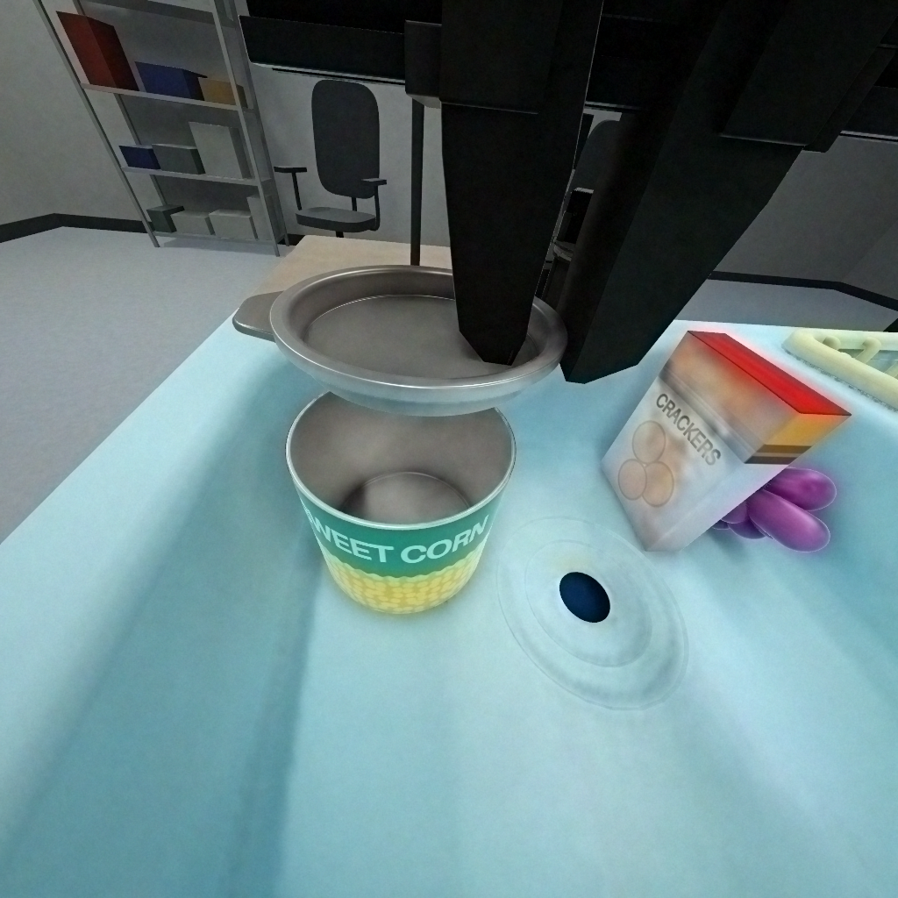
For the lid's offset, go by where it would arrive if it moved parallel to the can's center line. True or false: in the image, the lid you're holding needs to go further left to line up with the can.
True

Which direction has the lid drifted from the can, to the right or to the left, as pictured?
It has drifted to the right.

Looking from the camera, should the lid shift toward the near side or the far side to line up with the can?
Near side

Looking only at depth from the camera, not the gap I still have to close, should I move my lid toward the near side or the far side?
Toward the near side.

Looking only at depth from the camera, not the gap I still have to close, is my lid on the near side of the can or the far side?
It's on the far side.
